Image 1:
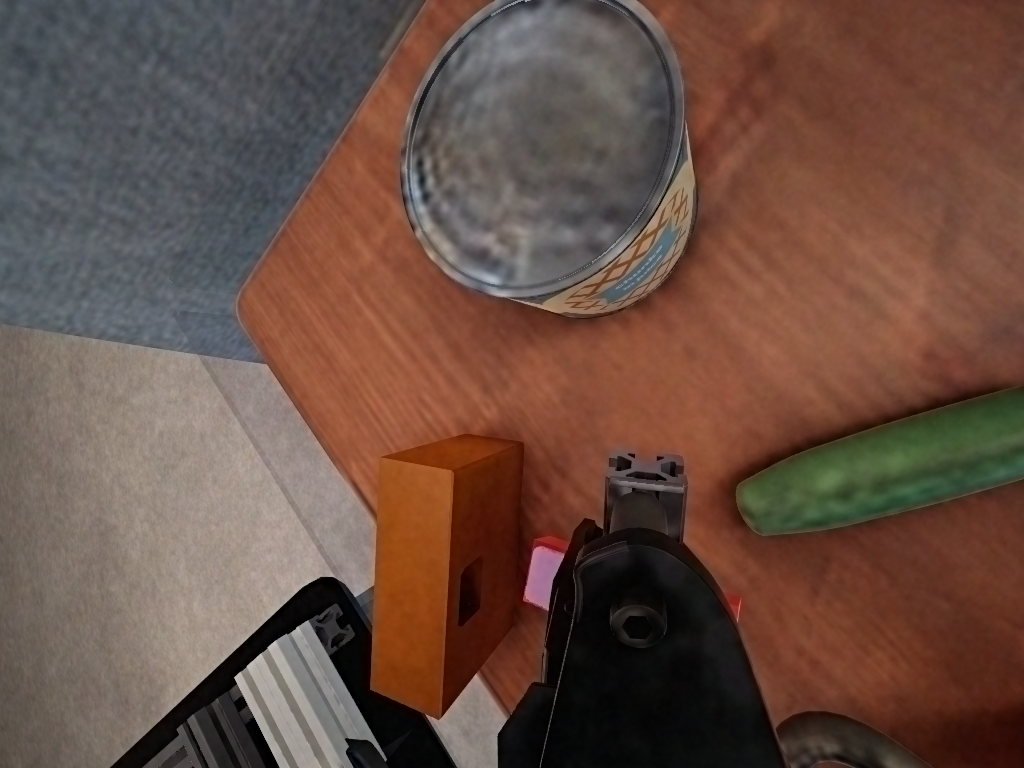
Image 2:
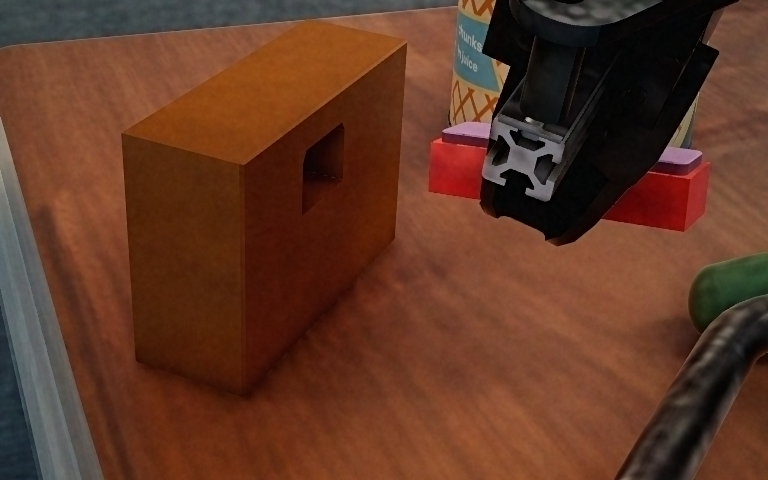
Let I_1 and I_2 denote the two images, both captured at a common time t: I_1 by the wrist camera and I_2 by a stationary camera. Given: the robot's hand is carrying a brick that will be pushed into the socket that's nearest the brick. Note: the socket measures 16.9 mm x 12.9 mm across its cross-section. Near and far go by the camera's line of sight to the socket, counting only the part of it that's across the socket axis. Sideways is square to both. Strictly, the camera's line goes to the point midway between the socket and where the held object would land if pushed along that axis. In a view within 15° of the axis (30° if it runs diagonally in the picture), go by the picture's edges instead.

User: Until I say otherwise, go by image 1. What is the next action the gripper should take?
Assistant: Tilt the brick's back end 5° toward the top of the picture and 5° to the far side, pivoting on its leading end. Roll it 13° counterclockwise, as seen from its back end. Shift the brick 10 mm toward the bottom of the picture and 8 mm to the far side. Then push it straight in.
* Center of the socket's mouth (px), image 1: (471, 590)
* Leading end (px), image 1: (534, 567)
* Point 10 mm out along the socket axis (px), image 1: (502, 600)
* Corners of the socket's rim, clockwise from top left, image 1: (461, 571), (483, 553), (480, 608), (457, 630)
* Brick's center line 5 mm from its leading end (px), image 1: (552, 573)
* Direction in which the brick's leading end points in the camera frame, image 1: [-0.85, -0.12, 0.51]
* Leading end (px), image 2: (446, 154)
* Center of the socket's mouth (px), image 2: (323, 167)
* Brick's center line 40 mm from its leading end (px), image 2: (654, 184)
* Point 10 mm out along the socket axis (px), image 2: (371, 179)
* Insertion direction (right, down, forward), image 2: [-0.91, -0.25, 0.34]
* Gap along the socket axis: 20 mm
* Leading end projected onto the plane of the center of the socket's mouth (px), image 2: (353, 132)
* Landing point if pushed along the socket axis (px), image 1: (469, 550)

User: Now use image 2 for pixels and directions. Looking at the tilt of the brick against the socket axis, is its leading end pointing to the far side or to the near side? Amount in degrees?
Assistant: Far side, 5°

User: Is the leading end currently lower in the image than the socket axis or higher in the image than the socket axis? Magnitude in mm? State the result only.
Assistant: Higher, 8 mm
